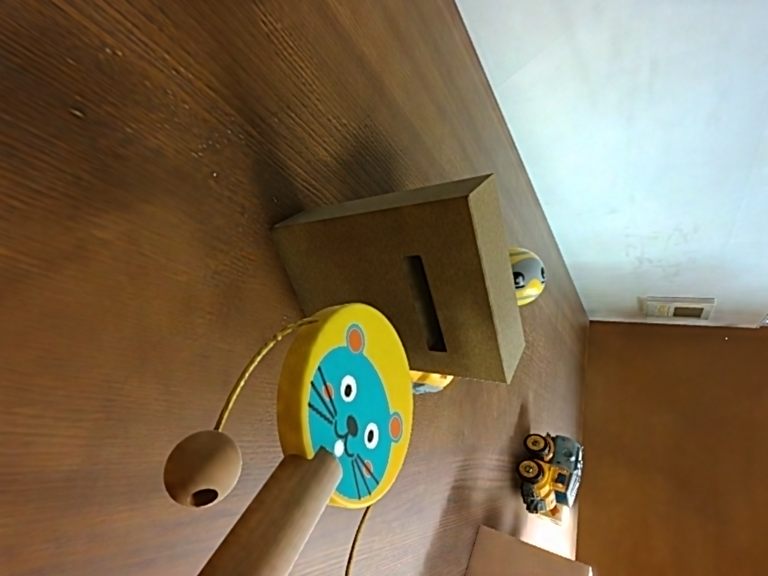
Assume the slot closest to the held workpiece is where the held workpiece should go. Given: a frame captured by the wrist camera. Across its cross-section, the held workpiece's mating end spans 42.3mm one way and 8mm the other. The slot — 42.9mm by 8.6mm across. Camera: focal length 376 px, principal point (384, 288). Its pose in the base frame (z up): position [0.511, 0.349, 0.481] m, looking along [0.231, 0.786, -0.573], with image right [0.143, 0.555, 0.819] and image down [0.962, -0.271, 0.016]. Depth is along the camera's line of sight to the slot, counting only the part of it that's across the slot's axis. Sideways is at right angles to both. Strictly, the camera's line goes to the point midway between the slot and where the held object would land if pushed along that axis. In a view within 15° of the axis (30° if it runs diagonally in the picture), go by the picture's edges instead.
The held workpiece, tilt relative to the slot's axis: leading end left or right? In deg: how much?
Left, 5°
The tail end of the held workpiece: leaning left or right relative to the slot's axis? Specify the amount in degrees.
Right, 5°
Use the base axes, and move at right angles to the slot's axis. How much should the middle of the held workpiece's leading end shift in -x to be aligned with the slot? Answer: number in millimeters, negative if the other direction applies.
-2.6
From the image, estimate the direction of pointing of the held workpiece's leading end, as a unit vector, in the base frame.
[-0.20, 0.97, -0.16]
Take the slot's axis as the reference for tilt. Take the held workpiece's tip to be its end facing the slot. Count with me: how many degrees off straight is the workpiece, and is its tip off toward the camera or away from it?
7 degrees, away from the camera.
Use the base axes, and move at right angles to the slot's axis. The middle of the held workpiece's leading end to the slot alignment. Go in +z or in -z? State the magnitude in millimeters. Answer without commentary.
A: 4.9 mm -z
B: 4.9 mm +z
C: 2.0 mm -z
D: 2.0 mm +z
C
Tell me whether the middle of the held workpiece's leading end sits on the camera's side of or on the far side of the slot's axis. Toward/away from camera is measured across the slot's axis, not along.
Camera's side
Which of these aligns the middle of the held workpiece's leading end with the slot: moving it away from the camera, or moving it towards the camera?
Away
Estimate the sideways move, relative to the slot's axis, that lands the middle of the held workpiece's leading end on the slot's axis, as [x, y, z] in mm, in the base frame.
[2.6, 0.6, -2.0]
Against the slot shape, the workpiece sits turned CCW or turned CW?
CCW
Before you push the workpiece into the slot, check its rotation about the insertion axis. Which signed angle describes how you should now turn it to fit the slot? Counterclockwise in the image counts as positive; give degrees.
-5°
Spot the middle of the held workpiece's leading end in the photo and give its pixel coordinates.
(391, 343)
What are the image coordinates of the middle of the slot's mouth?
(424, 306)
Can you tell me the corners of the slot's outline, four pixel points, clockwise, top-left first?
(400, 256), (420, 255), (447, 352), (428, 350)
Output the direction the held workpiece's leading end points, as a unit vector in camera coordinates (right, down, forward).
[0.38, -0.46, 0.80]
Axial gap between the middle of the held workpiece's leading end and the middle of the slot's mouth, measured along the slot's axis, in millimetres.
27.9 mm
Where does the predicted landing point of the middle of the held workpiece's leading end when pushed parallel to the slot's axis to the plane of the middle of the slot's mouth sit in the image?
(427, 300)
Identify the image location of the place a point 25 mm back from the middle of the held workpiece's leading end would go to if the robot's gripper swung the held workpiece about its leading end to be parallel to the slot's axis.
(347, 396)
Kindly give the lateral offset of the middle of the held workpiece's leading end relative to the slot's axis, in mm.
3.3 mm
